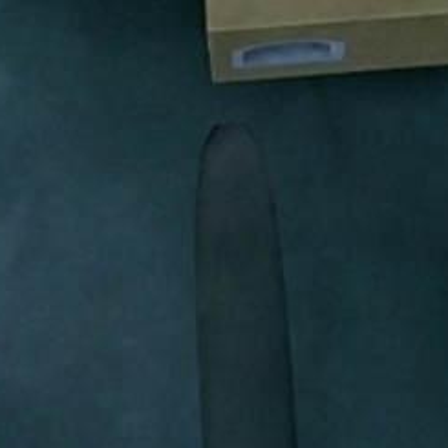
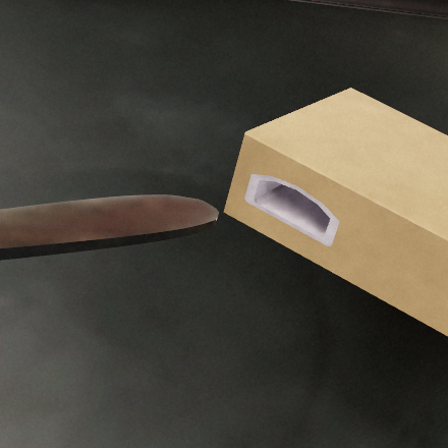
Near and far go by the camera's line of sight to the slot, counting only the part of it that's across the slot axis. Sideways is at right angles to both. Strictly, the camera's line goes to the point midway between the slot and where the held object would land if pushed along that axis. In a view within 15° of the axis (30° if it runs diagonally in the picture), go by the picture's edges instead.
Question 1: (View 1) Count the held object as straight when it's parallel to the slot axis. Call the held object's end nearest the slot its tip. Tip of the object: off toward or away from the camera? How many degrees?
Away, 17.7°

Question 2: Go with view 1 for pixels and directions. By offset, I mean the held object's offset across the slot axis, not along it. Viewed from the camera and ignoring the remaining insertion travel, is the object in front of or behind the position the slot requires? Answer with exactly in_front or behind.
behind

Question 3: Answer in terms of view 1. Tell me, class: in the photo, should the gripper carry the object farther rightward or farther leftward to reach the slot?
It should carry it farther rightward.

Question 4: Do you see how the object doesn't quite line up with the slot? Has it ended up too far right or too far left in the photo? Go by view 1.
It's ended up too far left.

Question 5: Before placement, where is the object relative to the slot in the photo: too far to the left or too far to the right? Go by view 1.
It's too far to the left.
